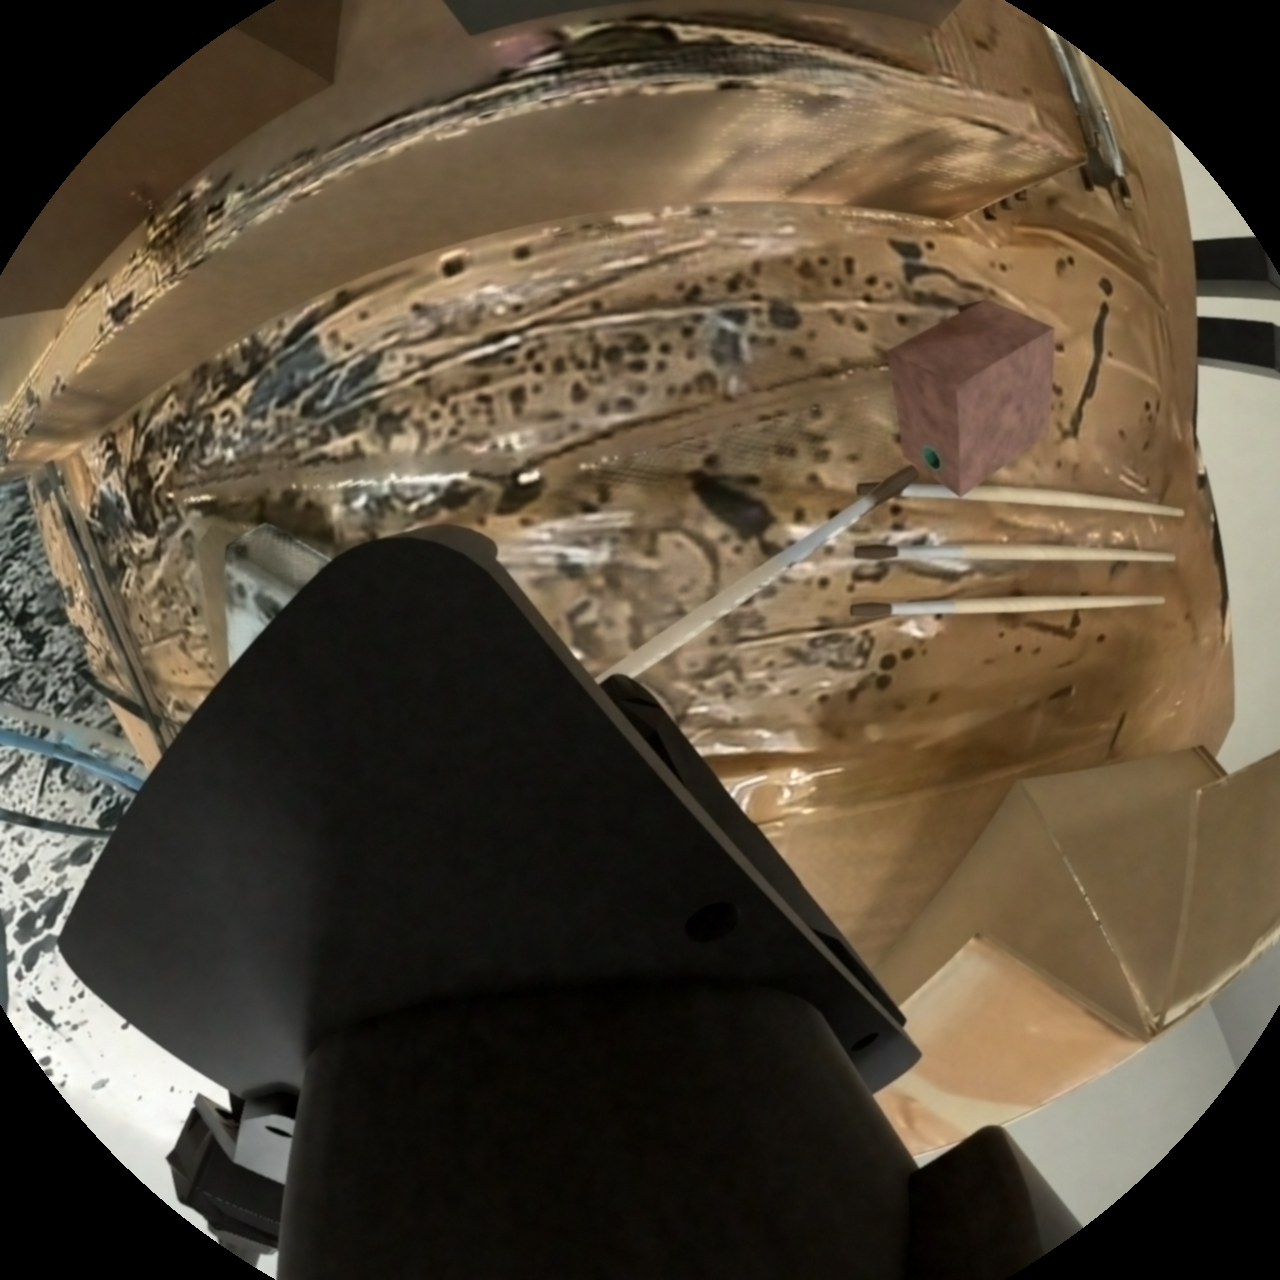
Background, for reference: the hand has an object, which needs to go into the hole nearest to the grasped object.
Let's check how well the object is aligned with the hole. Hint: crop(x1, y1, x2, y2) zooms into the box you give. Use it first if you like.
crop(790, 380, 1000, 590)
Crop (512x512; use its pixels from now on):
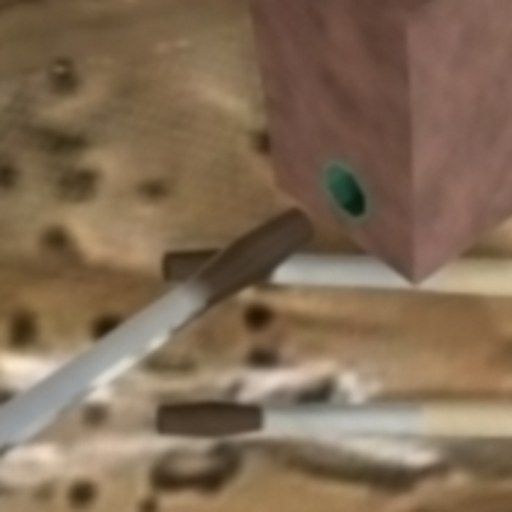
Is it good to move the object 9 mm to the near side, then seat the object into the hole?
Not yet. That move goes the wrong way. Shift the object 9 mm to the far side. Then guide it straight in.
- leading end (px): x=301, y=222
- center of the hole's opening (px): x=345, y=191
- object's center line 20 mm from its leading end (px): x=168, y=315
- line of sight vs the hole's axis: 59°
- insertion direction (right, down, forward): [0.83, -0.55, -0.13]
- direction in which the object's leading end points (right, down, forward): [0.82, -0.56, -0.12]
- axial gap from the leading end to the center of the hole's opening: 13 mm
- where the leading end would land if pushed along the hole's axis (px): x=378, y=170
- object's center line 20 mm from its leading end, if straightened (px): x=166, y=313
